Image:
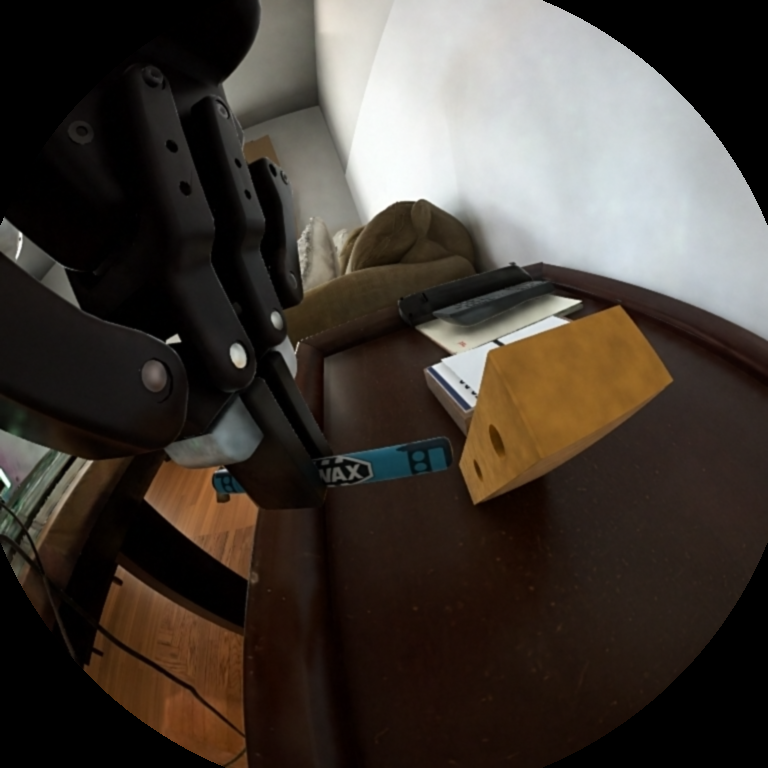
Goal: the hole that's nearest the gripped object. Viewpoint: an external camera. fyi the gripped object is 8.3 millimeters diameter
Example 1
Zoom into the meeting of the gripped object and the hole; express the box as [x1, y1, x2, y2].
[340, 350, 550, 560]
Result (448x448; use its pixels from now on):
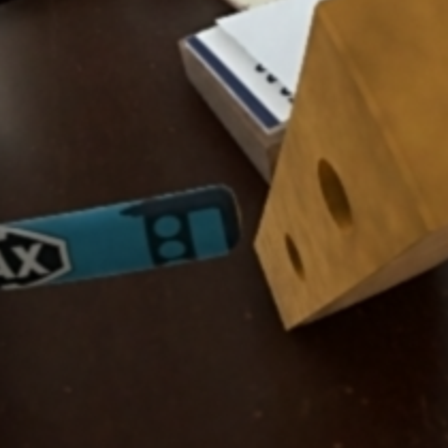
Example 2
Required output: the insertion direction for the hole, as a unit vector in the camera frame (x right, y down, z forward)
[0.95, -0.33, -0.02]
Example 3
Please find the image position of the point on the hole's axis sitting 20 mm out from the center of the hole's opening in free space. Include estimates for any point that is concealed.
(183, 253)
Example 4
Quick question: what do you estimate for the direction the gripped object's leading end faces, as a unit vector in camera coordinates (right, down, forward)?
[0.96, -0.22, -0.17]
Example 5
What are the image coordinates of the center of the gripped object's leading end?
(240, 214)
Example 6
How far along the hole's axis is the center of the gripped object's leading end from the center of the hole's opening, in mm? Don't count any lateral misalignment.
12 mm
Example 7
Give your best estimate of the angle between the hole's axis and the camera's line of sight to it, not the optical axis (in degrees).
74 degrees
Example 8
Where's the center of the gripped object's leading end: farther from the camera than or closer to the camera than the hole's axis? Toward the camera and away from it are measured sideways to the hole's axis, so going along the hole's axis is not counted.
Closer
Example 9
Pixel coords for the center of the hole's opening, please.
(334, 196)
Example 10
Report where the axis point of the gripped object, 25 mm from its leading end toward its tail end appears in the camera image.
(37, 250)
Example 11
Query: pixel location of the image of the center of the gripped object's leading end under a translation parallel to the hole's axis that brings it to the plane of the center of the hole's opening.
(334, 177)
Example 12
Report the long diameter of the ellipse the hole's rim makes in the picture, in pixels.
80 px
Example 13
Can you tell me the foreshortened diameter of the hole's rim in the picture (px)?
22 px
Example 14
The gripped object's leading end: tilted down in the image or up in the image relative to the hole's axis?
Down
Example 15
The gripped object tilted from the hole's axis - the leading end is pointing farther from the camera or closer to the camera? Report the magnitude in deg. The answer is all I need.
Closer, 6 degrees
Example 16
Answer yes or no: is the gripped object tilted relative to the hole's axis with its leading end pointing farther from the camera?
No
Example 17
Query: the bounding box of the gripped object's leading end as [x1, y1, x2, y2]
[234, 182, 246, 245]
